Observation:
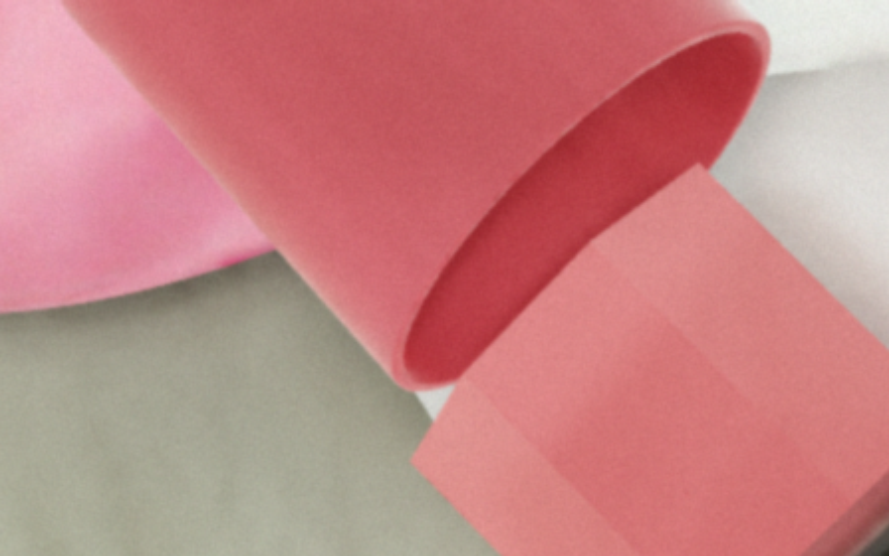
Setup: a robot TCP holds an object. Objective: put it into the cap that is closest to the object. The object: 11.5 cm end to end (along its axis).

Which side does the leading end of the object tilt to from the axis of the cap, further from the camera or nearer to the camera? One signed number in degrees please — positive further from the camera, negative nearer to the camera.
-4
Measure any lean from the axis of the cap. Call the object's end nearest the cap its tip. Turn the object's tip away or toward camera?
away
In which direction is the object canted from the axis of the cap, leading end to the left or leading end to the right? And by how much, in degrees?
Left, 1 degree
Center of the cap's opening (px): (587, 216)
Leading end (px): (567, 318)
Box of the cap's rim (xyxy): [406, 35, 761, 383]
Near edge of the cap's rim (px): (539, 156)
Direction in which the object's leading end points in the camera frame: [-0.70, -0.71, 0.08]
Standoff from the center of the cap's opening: 4.3 mm
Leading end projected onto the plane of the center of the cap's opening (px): (524, 272)
